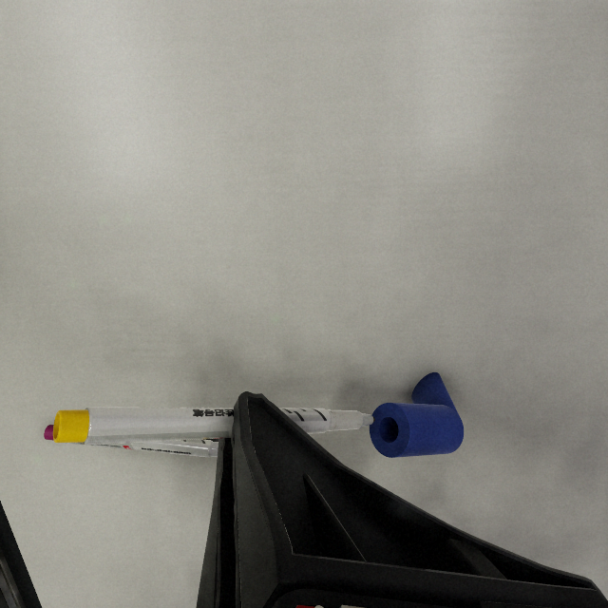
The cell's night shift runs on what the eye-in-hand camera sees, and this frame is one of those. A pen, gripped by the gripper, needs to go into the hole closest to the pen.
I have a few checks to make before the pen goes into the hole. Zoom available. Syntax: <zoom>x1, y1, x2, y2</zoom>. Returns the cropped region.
<zoom>320, 380, 420, 480</zoom>
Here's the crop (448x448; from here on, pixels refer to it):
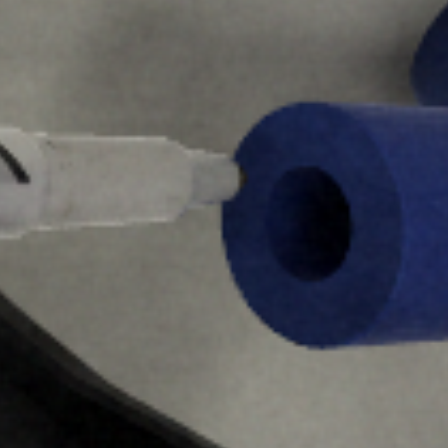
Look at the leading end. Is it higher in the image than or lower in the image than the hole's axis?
higher
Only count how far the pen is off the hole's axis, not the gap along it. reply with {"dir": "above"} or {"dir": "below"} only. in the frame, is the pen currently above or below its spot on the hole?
{"dir": "above"}
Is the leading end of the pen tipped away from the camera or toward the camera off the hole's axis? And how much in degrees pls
toward, 0.5°
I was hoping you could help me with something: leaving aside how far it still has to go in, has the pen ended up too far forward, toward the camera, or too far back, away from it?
back
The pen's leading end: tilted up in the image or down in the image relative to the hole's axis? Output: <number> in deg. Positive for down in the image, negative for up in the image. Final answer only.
-1.2
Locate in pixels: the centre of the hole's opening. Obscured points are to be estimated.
[307, 223]
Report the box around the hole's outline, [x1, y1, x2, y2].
[265, 165, 352, 281]
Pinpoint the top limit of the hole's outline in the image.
[305, 165]
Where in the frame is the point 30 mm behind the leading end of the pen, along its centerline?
[24, 182]
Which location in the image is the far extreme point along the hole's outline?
[265, 222]
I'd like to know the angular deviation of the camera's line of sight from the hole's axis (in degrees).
40.2°
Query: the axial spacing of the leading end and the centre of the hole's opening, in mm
2 mm
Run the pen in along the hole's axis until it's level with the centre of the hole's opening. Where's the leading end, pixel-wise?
[257, 177]
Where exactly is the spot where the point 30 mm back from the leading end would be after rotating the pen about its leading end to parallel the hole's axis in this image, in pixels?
[26, 175]
